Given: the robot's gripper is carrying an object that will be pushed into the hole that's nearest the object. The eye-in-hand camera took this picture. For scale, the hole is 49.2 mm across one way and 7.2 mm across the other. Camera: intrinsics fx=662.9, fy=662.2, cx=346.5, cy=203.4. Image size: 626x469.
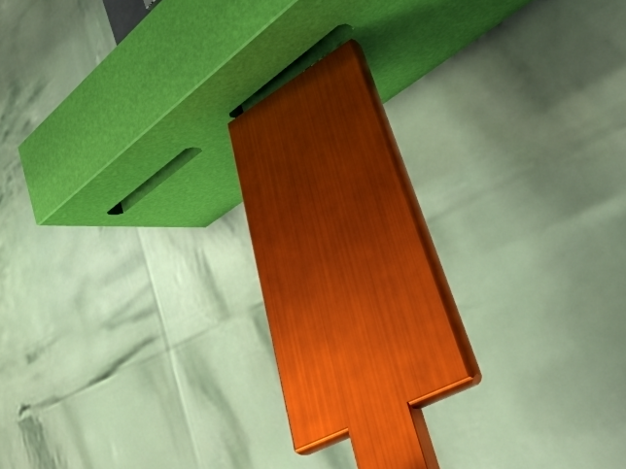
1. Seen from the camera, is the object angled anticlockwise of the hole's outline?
No

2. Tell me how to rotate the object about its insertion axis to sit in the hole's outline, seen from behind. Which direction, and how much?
Counterclockwise, 8 degrees

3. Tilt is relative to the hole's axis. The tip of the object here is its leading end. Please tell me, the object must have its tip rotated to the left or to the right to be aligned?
To the left.

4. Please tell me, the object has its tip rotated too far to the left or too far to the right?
Too far to the right.

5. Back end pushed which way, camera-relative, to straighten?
Away from the camera.

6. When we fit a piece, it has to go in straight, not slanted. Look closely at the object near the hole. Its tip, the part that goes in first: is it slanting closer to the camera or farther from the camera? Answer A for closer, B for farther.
B

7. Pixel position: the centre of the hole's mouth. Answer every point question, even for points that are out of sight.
[288, 74]

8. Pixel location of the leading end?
[290, 84]

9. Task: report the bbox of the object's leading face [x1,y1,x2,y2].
[223, 33, 362, 129]

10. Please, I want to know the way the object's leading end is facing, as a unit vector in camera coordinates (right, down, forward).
[-0.25, -0.83, 0.50]

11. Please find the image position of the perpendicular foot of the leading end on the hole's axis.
[292, 84]

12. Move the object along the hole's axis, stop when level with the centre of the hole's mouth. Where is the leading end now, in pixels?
[287, 74]

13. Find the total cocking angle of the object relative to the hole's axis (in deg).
14
